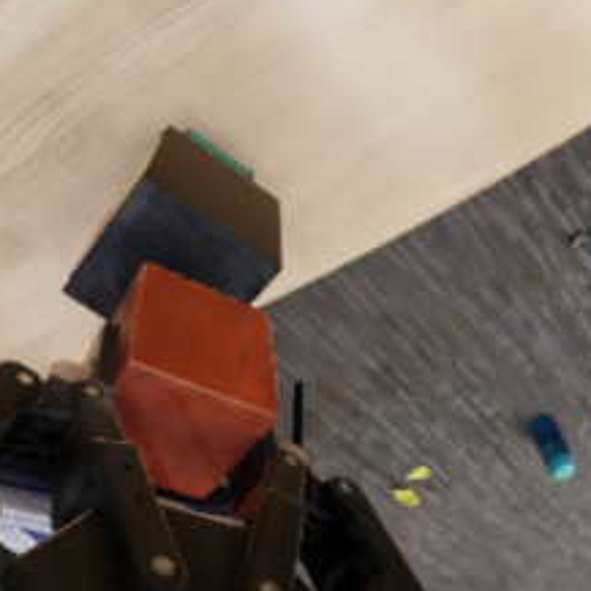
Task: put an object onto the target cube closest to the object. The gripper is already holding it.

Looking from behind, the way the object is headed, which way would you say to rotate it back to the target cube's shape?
Clockwise.
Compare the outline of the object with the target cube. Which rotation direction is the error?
Counterclockwise
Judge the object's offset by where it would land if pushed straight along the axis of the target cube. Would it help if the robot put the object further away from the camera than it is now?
No
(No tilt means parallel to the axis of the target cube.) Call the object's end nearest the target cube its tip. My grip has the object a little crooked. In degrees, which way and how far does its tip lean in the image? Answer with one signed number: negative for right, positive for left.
6°
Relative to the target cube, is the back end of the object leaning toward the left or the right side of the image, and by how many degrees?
Toward the right side, 6 degrees
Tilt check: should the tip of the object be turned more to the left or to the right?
right
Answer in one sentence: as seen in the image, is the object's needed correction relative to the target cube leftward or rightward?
Its needed correction is leftward.
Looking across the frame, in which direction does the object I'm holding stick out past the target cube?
To the right.
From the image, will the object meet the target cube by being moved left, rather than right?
Yes
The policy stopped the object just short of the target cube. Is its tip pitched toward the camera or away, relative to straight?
Its tip is pitched toward the camera.
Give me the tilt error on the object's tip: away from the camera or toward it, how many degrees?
Toward the camera, 3°
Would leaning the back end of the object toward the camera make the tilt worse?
No
